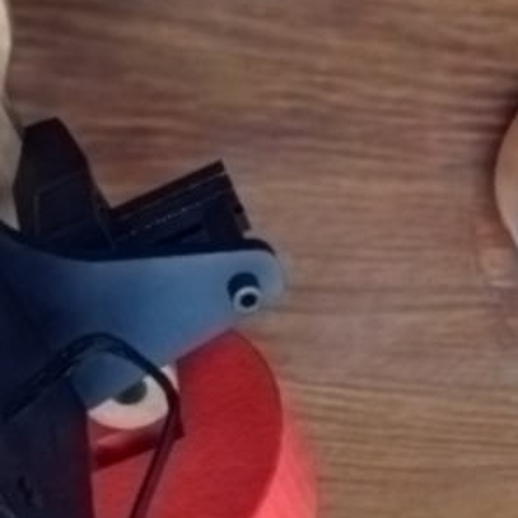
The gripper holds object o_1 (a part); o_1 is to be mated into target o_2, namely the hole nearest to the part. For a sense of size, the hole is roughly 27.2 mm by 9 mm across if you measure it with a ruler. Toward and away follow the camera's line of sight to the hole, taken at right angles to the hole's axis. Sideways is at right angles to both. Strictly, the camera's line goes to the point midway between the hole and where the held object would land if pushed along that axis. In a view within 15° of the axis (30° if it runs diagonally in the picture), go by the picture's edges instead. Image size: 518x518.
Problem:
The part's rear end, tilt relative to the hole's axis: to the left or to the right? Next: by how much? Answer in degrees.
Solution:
left, 1 degree
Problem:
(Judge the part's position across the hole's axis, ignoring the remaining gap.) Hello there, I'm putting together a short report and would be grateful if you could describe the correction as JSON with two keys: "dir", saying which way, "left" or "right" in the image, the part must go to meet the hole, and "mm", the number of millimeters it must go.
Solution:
{"dir": "left", "mm": 6.2}
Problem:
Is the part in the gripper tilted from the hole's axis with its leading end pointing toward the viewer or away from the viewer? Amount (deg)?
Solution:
toward, 1 degree
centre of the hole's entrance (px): (135, 440)
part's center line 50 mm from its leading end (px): (65, 274)
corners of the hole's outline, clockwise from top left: (87, 443), (180, 407), (185, 436), (88, 474)
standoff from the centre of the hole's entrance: 4.7 mm
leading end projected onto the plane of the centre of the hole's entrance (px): (154, 425)
